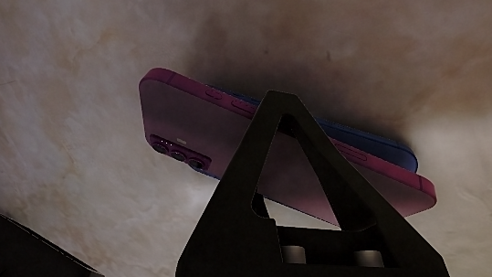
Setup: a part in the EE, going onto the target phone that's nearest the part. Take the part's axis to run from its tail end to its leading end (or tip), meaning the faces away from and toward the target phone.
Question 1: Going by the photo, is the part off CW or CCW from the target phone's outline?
It's off 13° CW.
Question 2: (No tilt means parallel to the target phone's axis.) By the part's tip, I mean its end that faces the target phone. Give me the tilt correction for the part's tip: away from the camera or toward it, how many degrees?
Away from the camera, 24°
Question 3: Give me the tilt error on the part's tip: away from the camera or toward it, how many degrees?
Toward the camera, 24°
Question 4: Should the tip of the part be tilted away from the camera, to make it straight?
Yes
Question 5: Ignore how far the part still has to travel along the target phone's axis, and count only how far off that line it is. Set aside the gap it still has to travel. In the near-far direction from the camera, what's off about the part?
It's too near the camera.
